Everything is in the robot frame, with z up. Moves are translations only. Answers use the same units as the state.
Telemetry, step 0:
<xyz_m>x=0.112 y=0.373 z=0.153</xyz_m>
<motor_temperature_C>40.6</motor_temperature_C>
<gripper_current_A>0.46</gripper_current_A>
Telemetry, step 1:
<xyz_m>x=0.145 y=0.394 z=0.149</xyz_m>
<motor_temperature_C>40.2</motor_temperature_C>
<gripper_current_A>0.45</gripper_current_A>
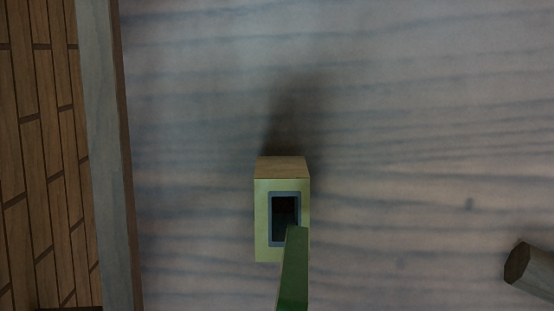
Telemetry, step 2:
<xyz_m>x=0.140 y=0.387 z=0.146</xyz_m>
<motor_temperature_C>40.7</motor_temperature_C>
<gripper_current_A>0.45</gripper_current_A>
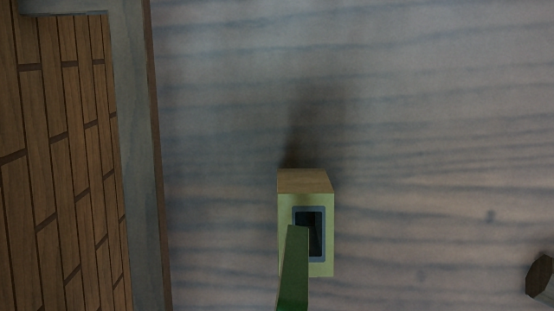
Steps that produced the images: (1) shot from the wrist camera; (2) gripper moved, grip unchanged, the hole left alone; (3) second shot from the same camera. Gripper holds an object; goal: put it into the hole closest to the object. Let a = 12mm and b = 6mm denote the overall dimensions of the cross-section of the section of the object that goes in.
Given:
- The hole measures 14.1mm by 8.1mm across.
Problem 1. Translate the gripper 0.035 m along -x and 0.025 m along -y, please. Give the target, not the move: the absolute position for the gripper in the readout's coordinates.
x=0.105 y=0.362 z=0.146
